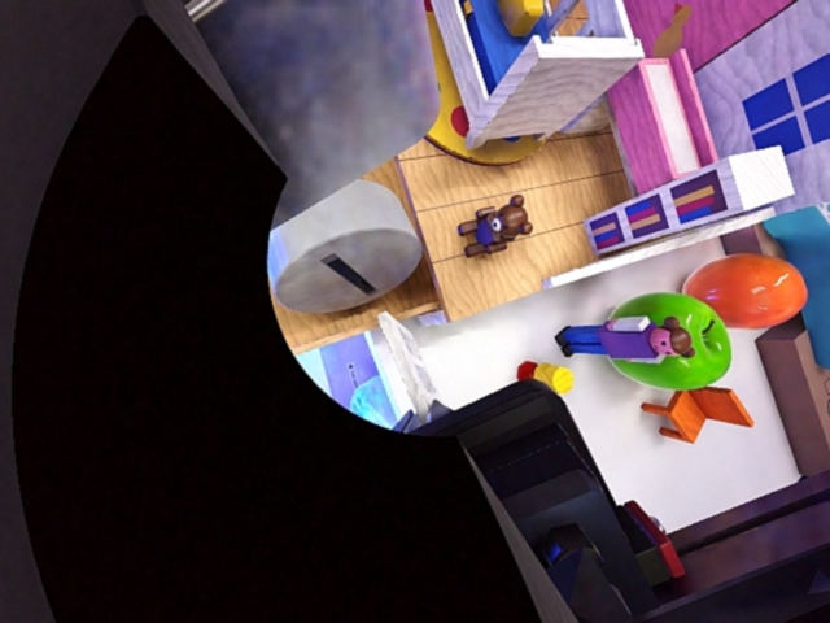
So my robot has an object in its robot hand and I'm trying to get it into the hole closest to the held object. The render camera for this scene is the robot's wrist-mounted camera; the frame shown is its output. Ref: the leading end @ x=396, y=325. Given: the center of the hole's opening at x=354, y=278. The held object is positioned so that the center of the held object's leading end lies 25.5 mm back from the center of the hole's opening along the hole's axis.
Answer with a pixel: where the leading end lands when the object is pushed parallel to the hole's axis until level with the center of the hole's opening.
x=378, y=284
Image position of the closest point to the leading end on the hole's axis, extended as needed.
x=372, y=324
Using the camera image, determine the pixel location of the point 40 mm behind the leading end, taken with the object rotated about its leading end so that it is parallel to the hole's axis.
x=426, y=397
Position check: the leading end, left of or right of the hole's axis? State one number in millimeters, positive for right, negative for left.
+10.5
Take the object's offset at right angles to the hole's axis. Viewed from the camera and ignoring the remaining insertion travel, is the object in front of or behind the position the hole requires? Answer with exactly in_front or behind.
behind
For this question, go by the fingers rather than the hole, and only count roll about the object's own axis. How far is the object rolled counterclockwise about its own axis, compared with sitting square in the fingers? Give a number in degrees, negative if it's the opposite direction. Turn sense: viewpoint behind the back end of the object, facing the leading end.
-0.1
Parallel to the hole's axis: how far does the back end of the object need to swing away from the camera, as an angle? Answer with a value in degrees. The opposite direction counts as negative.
+6.2
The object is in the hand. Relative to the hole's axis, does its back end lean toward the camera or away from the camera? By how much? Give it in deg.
toward, 6.2°
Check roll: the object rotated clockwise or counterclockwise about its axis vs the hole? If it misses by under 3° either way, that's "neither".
neither
